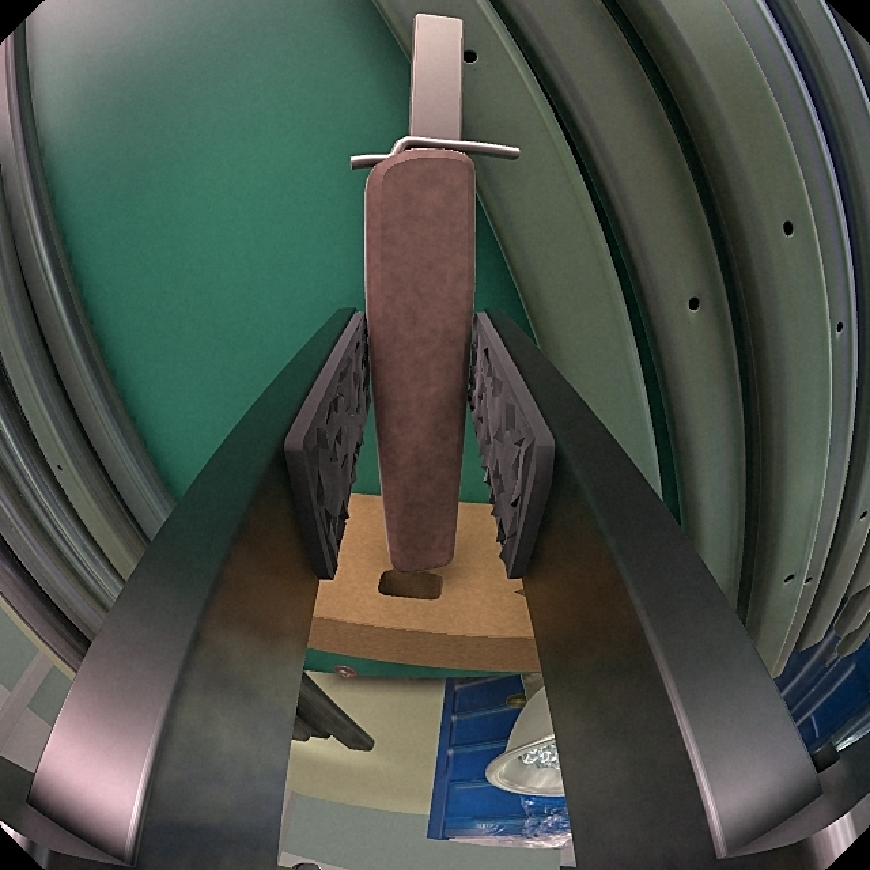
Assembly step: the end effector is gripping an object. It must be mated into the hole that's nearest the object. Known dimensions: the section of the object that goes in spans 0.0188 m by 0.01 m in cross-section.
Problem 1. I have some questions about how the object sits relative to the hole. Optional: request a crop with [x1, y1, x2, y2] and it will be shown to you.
[200, 290, 540, 630]
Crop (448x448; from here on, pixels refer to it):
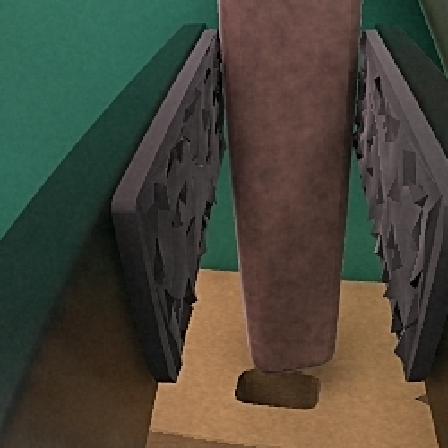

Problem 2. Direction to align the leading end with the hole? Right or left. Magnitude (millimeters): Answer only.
3 mm left

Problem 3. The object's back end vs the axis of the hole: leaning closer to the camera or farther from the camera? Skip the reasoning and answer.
Farther

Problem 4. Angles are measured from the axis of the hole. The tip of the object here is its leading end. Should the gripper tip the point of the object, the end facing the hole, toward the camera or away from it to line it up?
Away from it
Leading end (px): [291, 360]
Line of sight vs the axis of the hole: 40°
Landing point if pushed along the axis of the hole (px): [292, 387]

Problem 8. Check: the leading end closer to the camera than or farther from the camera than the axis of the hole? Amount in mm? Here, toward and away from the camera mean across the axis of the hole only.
0 mm
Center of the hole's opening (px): [277, 389]

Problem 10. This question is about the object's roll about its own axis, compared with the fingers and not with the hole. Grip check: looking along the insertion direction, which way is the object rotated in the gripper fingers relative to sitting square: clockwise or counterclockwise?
Counterclockwise
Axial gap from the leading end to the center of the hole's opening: 10 mm

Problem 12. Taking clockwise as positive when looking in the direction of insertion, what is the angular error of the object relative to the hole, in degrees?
-20°

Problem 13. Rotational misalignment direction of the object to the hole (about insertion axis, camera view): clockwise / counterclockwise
counterclockwise
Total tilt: 2°
